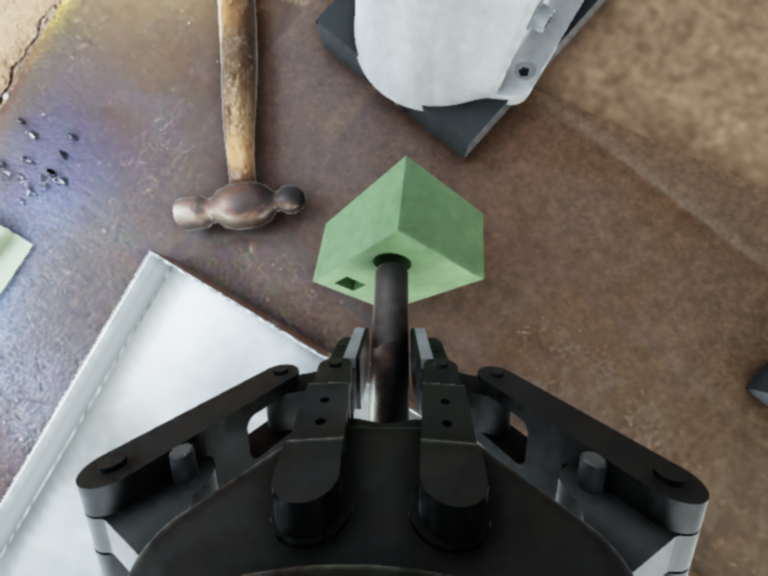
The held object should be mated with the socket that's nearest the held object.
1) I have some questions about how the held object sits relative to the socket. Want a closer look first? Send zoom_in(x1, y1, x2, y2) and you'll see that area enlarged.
zoom_in(320, 230, 500, 410)
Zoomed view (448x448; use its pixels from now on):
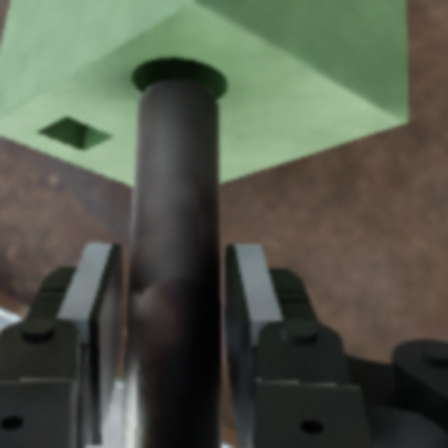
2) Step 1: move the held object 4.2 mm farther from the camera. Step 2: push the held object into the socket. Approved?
Not yet. That move goes the wrong way. Tilt the held object's rear end 5° left, pivoting on its leading end. Shift the held object 4.2 mm closer to the camera. Then guide it straight in.
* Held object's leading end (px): (178, 95)
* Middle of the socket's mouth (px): (179, 82)
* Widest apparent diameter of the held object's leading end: 75 px
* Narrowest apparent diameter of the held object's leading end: 34 px
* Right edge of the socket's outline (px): (228, 88)
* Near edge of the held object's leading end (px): (180, 77)
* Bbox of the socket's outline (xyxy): [131, 57, 227, 105]
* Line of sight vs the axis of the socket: 61°
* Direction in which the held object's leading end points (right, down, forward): [0.03, -0.92, 0.40]
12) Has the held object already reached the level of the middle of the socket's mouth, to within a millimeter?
Yes
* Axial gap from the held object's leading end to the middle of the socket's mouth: 0.9 mm
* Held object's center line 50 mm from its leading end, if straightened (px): (152, 322)
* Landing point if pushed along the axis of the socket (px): (179, 91)
